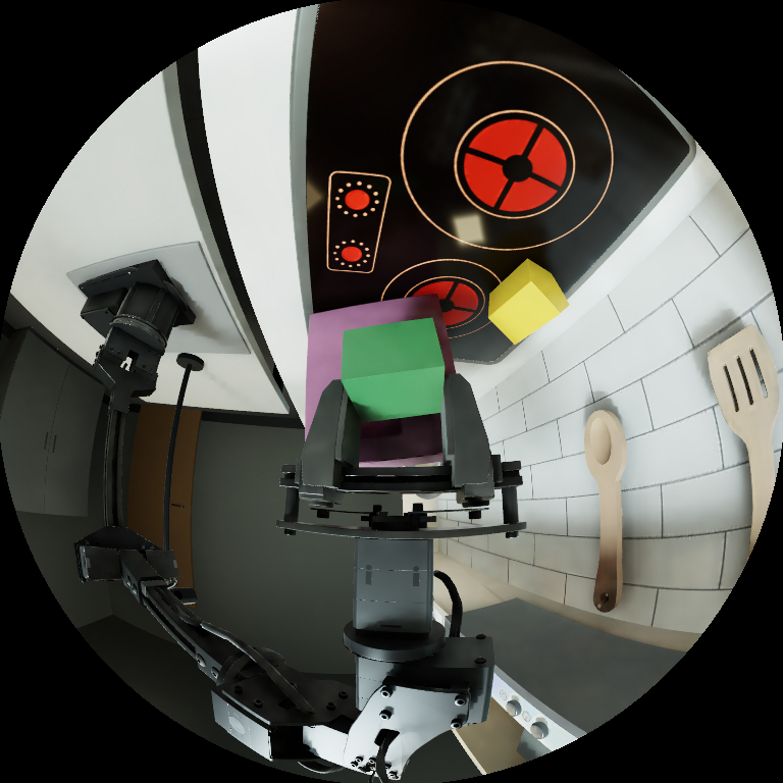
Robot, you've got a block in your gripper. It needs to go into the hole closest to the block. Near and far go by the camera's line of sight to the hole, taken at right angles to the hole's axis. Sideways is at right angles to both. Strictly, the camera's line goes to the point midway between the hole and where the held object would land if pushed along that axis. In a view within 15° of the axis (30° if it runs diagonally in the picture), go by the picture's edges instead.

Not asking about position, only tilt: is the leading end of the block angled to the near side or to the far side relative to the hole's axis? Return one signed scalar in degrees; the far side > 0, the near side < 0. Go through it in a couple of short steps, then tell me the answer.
Leading end at (399, 394)
30 mm back along its center line: (391, 356)
If it were straight, that would be at (392, 368)
The difference has a component of 10.9 px to the far side
At about 2.21 px/mm, that's 10.9 / 2.21 = 4.9 mm
Its tail end leans asin(4.9 / 30) = 9° that way, so its leading end points to the near side
Answer: -9
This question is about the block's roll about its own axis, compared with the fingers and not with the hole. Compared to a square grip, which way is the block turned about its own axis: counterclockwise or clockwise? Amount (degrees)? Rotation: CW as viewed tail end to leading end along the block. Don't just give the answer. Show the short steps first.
Across its leading end, its midline runs from (361, 399) to (437, 389)
Square in the fingers, that would run from (362, 396) to (437, 392)
So it's rolled about 6° counterclockwise
Answer: counterclockwise, 6°
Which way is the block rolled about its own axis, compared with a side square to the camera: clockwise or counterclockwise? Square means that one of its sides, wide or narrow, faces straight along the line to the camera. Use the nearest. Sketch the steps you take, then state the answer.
Across its leading end, its midline runs from (361, 399) to (437, 389)
Square to the camera, that would run from (362, 402) to (436, 387)
So it's rolled about 4° clockwise
Answer: clockwise
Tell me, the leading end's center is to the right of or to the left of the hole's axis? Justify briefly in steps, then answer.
Leading end at (399, 394), hole at (361, 412)
Gap along the axis ≈ 15.5 mm
Pushed straight in, it lands at (402, 404)
Its miss has a component of 40.0 px right
Scale that way ≈ 1.8 px/mm
Offset = 40.0 / 1.8 = 22.2 mm
Answer: right
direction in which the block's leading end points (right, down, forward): [0.13, 0.52, 0.84]
